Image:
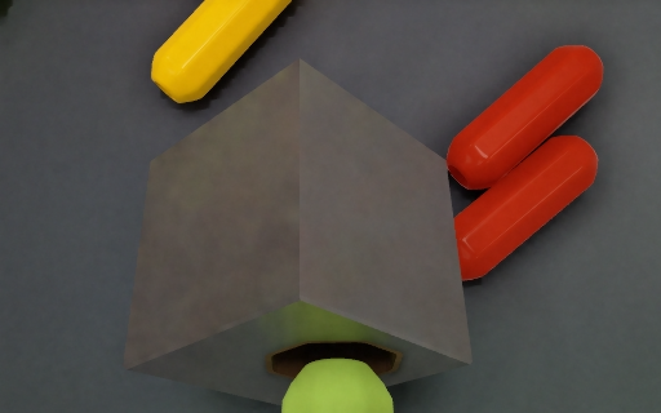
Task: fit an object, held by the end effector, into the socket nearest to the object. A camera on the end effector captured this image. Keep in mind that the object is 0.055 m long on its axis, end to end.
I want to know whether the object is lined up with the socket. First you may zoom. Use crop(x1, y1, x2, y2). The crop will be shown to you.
crop(170, 143, 440, 413)
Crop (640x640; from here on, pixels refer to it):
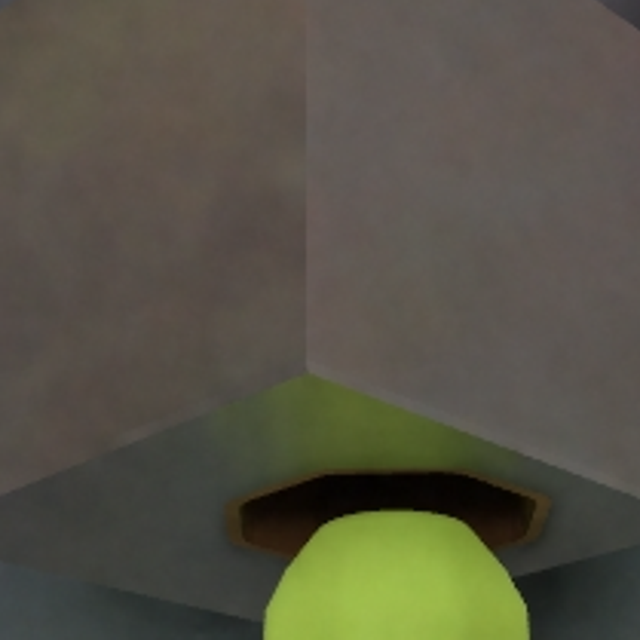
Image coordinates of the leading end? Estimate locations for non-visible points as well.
(393, 532)
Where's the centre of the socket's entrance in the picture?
(386, 521)
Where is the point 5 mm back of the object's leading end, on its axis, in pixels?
(394, 602)
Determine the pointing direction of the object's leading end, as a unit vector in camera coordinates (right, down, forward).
[-0.01, -0.86, 0.51]
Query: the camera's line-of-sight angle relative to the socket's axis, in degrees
73°
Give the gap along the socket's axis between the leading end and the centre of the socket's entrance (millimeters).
1.3 mm
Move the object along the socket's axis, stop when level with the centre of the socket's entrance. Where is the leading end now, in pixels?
(393, 513)
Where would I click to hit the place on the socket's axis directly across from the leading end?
(387, 540)
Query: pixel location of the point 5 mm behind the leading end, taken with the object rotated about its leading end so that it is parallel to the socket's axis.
(395, 602)
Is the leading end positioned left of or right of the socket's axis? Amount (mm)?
right, 0.5 mm
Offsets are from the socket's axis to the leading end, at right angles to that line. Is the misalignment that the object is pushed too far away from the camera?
No
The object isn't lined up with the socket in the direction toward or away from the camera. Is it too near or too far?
Too near
